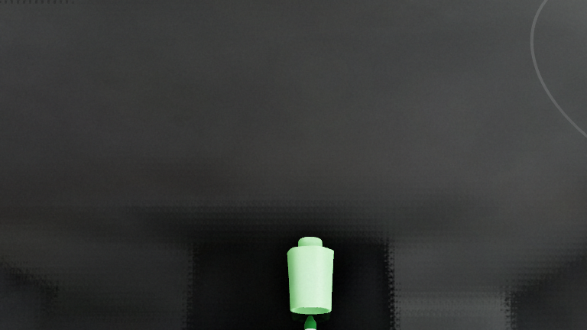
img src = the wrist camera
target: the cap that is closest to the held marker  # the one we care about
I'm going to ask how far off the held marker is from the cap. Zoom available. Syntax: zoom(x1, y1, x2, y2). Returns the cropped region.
zoom(250, 230, 350, 330)
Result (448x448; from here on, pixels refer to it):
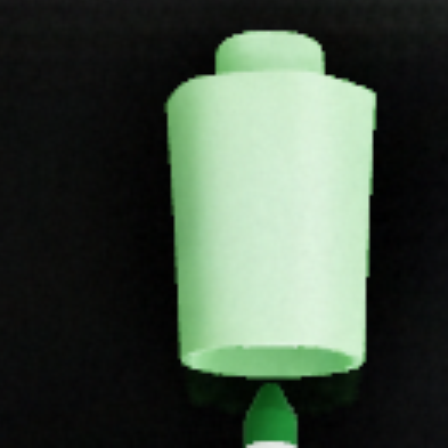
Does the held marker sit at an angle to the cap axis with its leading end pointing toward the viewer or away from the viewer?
away
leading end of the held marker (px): [270, 386]
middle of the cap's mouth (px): [272, 361]
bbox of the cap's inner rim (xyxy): [190, 346, 354, 376]
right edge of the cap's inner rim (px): [355, 361]
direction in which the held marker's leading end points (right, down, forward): [0.02, -0.70, 0.72]
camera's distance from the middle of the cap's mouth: 18.0 cm
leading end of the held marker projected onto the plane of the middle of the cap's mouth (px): [270, 360]
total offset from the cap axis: 0.0 cm
